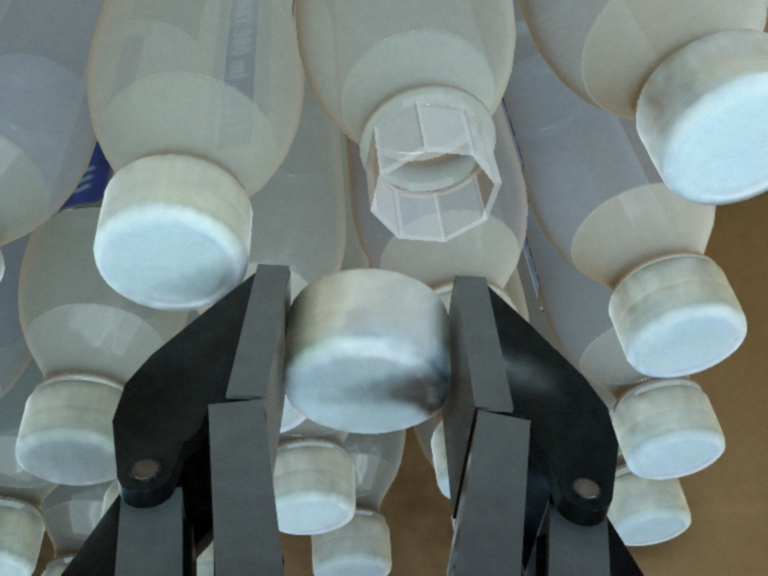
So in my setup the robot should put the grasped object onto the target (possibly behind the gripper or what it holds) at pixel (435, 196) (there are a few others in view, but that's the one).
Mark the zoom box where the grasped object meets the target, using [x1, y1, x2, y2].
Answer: [190, 116, 650, 576]
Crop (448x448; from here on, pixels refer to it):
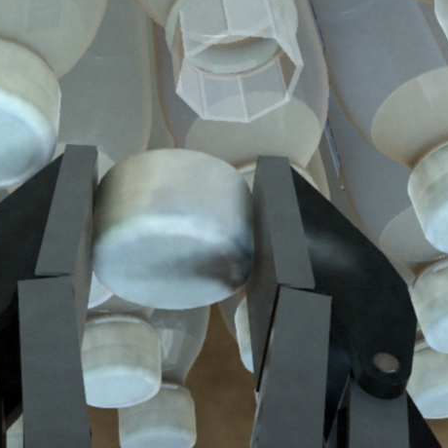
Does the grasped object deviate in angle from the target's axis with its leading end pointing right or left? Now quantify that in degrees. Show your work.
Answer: Leading end at (174, 198)
10 mm back along its center line: (172, 238)
If it were straight, that would be at (177, 238)
The difference has a component of 4.9 px left
At about 5.01 px/mm, that's 4.9 / 5.01 = 1.0 mm
Its rear end leans asin(1.0 / 10) = 6° that way, so its leading end points right
So: Right, 6 degrees
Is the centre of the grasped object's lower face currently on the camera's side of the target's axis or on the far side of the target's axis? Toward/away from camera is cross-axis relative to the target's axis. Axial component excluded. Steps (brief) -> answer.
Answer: Leading end at (174, 198), target at (239, 78)
Gap along the axis ≈ 17.7 mm
Pushed straight on, it lands at (168, 137)
Its miss has a component of 48.1 px away from the camera
Scale that way ≈ 3.29 px/mm
Offset = 48.1 / 3.29 = 14.6 mm
So: Far side
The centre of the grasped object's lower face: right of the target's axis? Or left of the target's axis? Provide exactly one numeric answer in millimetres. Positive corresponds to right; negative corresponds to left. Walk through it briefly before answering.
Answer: Leading end at (174, 198), target at (239, 78)
Gap along the axis ≈ 17.7 mm
Pushed straight on, it lands at (168, 137)
Its miss has a component of 78.0 px left
Scale that way ≈ 4.63 px/mm
Offset = 78.0 / 4.63 = 16.8 mm
So: -16.8
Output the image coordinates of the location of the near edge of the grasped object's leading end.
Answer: (163, 146)
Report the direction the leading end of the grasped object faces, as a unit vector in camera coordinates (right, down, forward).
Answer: [0.01, -0.76, 0.65]
